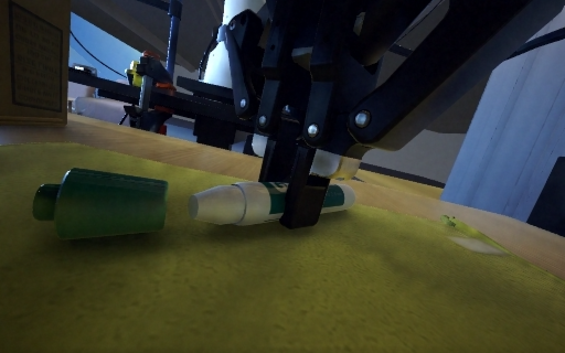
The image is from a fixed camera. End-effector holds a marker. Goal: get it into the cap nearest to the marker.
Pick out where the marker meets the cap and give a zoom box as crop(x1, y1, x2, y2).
crop(110, 80, 330, 300)
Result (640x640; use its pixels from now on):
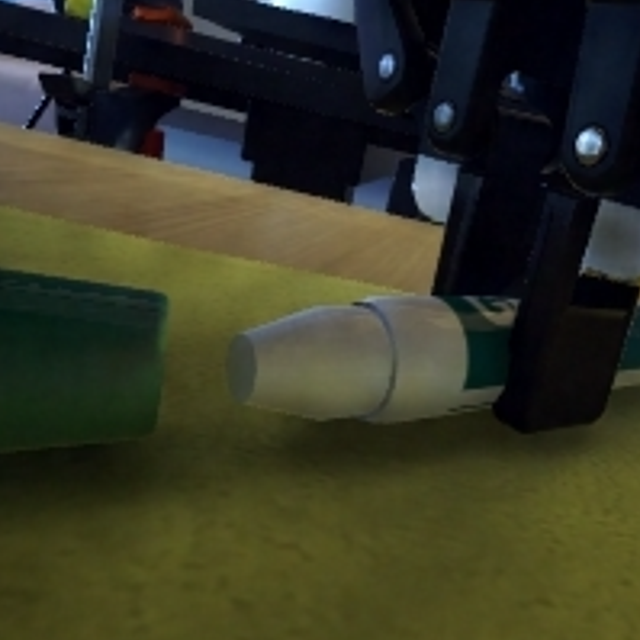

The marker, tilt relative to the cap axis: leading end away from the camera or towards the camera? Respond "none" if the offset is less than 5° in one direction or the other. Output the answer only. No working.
Towards

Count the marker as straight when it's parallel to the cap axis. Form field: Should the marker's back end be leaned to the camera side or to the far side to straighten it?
The back end should be leaned 14° to the camera side.

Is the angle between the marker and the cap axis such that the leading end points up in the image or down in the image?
Down

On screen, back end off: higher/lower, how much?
Higher, 5°

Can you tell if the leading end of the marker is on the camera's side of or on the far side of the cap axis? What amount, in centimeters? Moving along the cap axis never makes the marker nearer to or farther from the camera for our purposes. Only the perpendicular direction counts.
Unclear from this view: probably between 1.60 cm to the camera's side and 0.40 cm to the far side. A closer look or another angle would help.

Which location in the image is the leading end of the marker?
[240, 368]

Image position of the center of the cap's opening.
[159, 364]

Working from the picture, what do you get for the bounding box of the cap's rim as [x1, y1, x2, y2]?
[150, 299, 168, 431]

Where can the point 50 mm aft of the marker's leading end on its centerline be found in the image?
[525, 349]

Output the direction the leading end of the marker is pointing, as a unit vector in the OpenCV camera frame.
[-0.69, -0.04, -0.72]

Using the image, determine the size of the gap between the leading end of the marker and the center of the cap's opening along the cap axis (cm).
0.82 cm

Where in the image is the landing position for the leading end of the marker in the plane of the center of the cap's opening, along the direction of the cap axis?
[160, 365]
